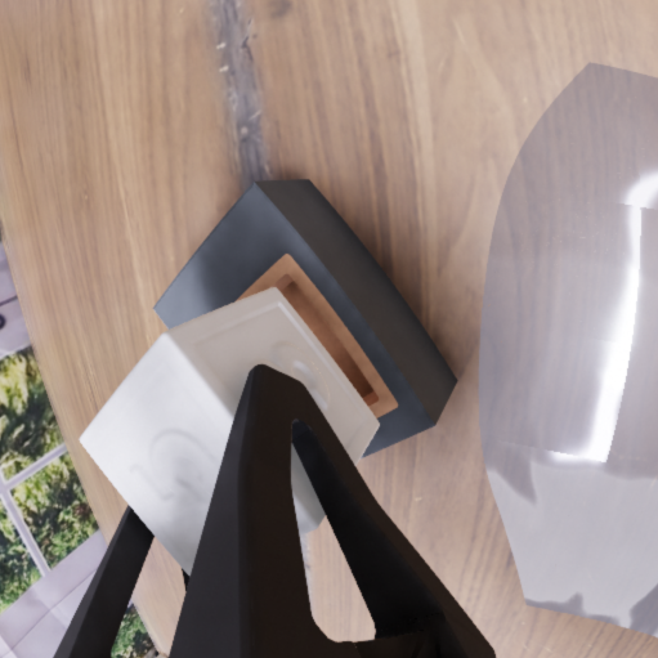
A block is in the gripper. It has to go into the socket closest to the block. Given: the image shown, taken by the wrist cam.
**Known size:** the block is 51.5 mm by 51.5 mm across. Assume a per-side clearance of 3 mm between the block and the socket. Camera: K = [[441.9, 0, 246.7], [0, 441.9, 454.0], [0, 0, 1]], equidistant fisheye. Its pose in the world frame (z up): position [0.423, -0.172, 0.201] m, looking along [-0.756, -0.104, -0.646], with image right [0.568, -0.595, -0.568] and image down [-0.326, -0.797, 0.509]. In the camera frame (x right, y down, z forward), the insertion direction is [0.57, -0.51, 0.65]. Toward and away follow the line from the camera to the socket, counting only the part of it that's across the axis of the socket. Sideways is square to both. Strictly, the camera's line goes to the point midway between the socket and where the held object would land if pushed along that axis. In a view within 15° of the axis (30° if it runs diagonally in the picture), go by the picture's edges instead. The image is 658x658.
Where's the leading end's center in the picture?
(273, 395)
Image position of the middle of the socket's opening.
(285, 371)
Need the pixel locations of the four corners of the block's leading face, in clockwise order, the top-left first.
(183, 374), (276, 284), (382, 423), (270, 485)
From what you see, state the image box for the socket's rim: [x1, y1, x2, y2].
[205, 270, 381, 452]
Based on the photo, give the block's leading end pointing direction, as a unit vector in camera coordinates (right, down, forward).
[0.49, -0.48, 0.73]
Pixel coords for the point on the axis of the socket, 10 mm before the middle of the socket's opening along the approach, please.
(271, 380)
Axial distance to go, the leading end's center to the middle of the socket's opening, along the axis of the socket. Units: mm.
31 mm
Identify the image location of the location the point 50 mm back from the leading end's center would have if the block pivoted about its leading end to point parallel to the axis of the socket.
(166, 481)
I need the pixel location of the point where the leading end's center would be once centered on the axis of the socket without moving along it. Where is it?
(239, 405)
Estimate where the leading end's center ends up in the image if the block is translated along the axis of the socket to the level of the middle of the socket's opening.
(317, 361)
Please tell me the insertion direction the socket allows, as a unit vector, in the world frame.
[0.00, 0.00, -1.00]
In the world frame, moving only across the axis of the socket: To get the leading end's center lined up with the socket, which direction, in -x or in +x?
-x
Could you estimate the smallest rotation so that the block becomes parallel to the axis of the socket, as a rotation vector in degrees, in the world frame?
[-1, -6, 0]
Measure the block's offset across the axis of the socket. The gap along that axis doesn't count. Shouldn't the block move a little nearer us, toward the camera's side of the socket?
No
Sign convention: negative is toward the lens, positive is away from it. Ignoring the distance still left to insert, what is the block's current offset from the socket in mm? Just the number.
-15
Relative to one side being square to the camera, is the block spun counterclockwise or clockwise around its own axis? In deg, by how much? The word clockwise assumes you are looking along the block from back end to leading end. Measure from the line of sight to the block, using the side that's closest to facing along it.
clockwise, 3°
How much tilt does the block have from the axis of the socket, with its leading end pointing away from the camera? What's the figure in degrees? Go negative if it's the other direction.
6
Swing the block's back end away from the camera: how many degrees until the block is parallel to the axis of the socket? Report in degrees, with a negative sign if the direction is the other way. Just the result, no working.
6
